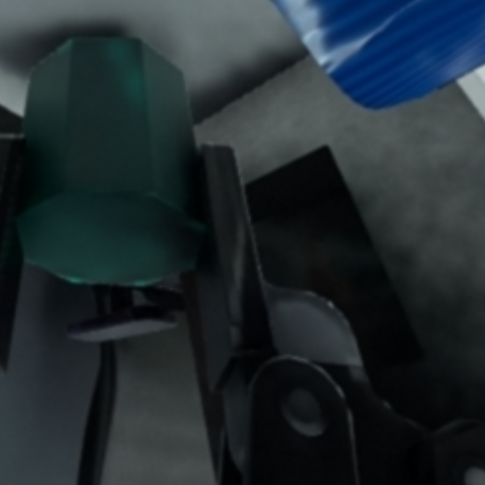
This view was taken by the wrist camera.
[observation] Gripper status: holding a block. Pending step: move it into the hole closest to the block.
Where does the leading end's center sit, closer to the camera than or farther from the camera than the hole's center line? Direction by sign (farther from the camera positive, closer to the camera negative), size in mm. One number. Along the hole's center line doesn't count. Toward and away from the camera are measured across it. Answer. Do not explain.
+18.5

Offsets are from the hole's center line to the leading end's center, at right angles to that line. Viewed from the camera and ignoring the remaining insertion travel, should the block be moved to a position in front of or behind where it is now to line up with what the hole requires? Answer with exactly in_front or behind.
in_front

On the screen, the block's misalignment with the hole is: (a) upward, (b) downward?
(a) upward

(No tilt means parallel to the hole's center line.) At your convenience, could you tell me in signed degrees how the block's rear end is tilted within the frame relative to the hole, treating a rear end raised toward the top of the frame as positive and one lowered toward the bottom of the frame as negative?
+7°

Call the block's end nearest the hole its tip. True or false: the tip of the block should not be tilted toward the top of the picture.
False
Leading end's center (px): (161, 192)
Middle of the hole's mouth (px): (284, 266)
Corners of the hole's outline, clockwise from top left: (196, 208), (327, 142), (425, 359), (238, 398)
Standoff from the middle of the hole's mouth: 24.2 mm
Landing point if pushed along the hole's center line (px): (227, 217)
